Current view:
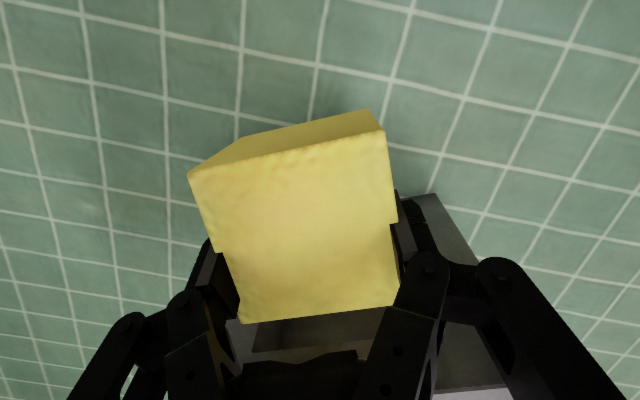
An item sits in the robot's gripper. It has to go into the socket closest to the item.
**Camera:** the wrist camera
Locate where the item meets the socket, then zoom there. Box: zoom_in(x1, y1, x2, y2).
zoom_in(120, 40, 480, 400)
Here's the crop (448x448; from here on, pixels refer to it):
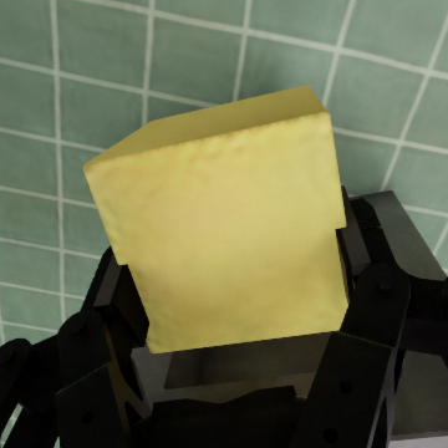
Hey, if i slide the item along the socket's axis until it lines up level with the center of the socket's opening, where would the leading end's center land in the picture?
(263, 309)
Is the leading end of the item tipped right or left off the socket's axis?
left
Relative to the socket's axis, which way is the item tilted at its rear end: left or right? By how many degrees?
2° right
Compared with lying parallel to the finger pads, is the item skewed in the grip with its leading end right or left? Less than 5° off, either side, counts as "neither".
neither
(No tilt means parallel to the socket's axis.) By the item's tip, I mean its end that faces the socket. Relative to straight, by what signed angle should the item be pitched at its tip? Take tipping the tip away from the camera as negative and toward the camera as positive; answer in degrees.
-6°
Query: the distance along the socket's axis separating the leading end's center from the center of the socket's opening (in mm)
13.6
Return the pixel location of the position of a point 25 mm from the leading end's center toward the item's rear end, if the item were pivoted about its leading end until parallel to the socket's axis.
(243, 234)
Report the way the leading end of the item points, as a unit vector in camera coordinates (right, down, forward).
[0.21, 0.91, 0.35]
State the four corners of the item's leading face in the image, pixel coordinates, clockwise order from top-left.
(189, 256), (333, 233), (362, 328), (150, 355)
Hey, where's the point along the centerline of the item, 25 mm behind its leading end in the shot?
(244, 231)
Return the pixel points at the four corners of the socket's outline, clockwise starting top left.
(193, 271), (336, 248), (368, 365), (162, 390)
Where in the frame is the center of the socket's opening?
(262, 308)
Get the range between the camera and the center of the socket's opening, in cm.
17.7 cm
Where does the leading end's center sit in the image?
(256, 284)
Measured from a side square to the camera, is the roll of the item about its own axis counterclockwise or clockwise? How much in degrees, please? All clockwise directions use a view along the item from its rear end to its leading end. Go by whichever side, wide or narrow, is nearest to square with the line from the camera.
10° clockwise
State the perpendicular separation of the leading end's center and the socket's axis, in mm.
0.8
